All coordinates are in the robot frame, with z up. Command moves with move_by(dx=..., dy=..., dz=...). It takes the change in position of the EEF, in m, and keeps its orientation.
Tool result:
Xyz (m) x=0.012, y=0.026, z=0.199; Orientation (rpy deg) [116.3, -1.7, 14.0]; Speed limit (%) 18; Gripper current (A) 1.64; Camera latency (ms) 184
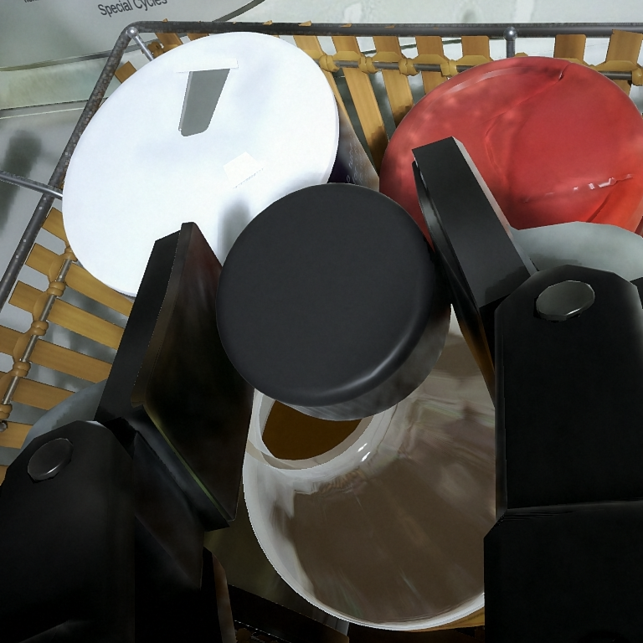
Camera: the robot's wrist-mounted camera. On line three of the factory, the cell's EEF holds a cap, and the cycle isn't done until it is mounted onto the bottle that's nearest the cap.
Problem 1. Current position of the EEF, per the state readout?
x=0.012, y=0.026, z=0.199
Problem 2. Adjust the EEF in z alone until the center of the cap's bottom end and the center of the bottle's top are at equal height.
move_by(dx=0.000, dy=0.000, dz=-0.008)
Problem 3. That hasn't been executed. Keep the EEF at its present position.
move_by(dx=0.000, dy=0.000, dz=0.000)
